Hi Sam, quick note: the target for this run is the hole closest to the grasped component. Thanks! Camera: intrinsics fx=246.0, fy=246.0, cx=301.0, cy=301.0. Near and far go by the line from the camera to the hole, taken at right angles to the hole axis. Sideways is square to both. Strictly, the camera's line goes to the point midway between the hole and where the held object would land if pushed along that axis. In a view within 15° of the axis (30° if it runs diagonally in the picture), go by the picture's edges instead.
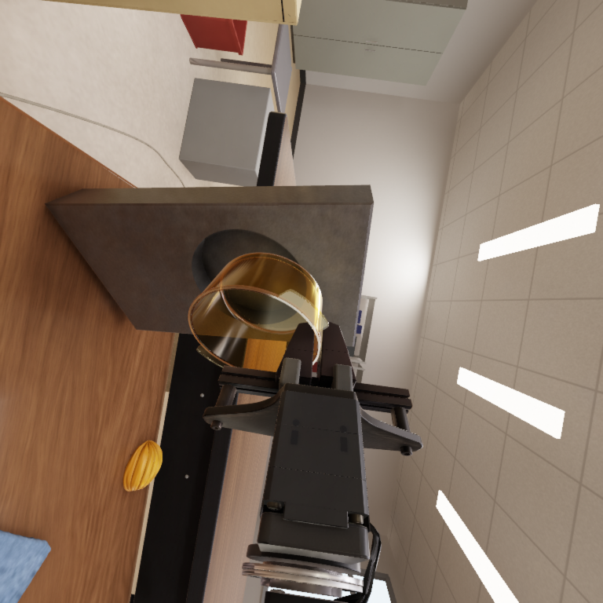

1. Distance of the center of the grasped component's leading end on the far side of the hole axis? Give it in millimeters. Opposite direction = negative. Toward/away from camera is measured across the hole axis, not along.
0.4
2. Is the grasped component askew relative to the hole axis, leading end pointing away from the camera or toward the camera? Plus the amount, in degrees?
toward, 1°
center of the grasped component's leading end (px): [270, 297]
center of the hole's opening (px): [249, 284]
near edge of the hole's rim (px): [266, 236]
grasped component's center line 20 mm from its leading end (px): [263, 316]
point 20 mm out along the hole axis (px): [240, 301]
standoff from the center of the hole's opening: 4.0 mm
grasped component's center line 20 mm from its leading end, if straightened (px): [263, 316]
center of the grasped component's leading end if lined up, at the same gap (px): [247, 287]
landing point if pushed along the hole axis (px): [271, 294]
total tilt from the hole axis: 2°
